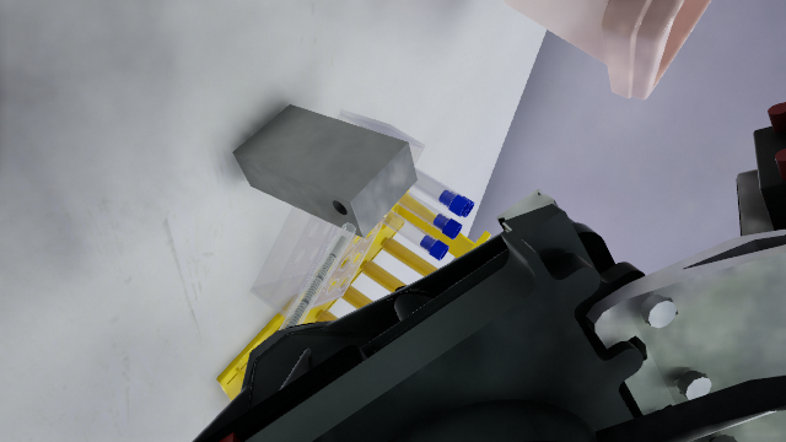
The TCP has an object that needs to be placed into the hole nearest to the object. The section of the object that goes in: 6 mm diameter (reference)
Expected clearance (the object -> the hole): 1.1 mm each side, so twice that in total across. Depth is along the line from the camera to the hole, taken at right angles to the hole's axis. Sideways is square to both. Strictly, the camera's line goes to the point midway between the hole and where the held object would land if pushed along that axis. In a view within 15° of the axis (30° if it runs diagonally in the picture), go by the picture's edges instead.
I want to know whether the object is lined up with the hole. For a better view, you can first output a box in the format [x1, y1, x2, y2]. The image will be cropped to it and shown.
[270, 130, 400, 260]
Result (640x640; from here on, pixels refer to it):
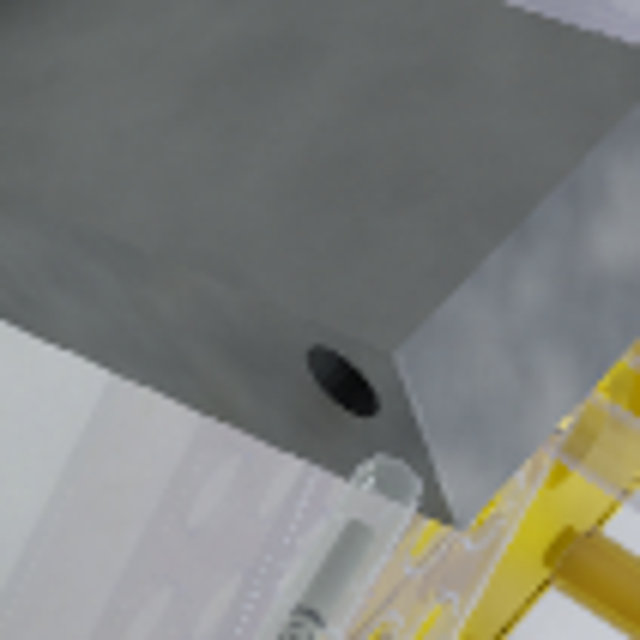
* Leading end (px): x=395, y=472
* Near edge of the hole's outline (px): x=355, y=367
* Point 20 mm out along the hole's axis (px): x=190, y=537
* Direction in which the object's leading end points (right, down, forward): [0.33, -0.63, 0.71]
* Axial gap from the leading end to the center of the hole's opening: 3 mm
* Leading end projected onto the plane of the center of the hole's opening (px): x=415, y=451
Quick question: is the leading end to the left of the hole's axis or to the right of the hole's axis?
Right
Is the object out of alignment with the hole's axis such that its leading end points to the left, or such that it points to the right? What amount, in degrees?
9° left
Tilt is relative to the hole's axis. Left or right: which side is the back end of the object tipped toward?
Right
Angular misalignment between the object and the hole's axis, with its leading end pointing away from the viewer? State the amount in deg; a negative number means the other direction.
19
